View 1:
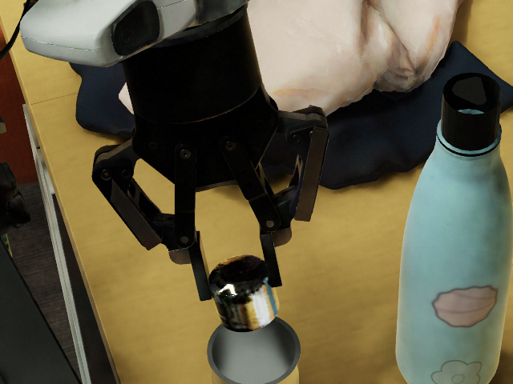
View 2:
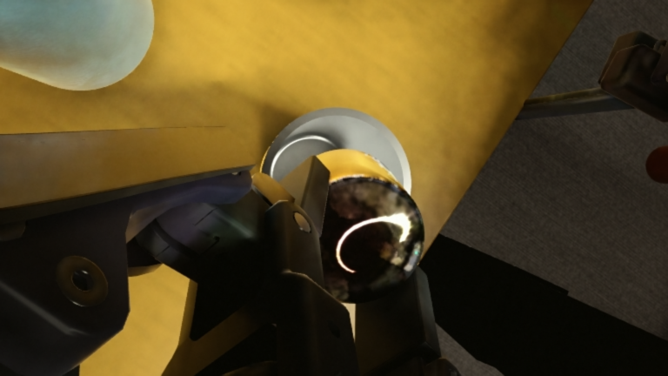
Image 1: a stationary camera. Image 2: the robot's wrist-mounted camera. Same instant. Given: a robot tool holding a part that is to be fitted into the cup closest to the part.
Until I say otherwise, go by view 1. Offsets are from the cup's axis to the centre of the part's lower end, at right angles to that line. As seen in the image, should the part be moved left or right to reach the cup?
Right
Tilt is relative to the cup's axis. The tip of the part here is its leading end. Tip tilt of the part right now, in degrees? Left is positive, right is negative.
-10.3°
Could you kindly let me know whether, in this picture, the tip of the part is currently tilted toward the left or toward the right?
The tip is tilted toward the right.
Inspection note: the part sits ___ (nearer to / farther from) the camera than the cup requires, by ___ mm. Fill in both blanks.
Farther from, 6.3 mm
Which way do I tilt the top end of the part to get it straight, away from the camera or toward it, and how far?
Toward the camera, 11.6 degrees
